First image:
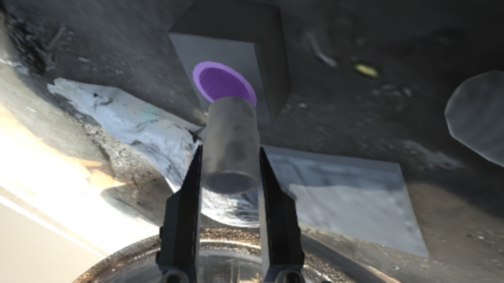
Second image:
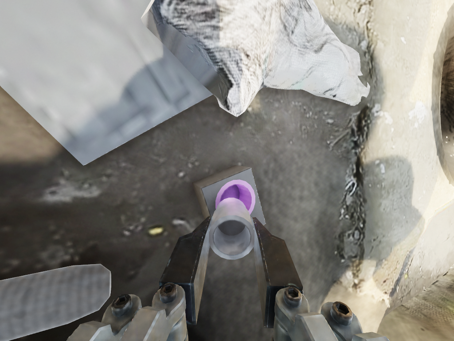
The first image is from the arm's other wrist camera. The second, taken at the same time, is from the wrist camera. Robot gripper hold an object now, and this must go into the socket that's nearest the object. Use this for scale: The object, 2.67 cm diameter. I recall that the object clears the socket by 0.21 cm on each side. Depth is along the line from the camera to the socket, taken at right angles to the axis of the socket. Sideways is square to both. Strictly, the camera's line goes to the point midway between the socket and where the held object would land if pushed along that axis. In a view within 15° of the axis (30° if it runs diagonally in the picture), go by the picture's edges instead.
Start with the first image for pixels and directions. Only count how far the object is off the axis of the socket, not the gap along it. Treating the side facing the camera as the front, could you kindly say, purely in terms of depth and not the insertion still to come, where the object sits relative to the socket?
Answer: In front of it
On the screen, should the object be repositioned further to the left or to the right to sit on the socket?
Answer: It should be repositioned further to the left.
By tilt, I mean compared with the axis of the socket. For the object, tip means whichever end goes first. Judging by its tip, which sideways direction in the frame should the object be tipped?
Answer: Right
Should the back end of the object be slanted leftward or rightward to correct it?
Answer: It should be slanted leftward.
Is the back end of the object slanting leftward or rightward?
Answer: It slants rightward.
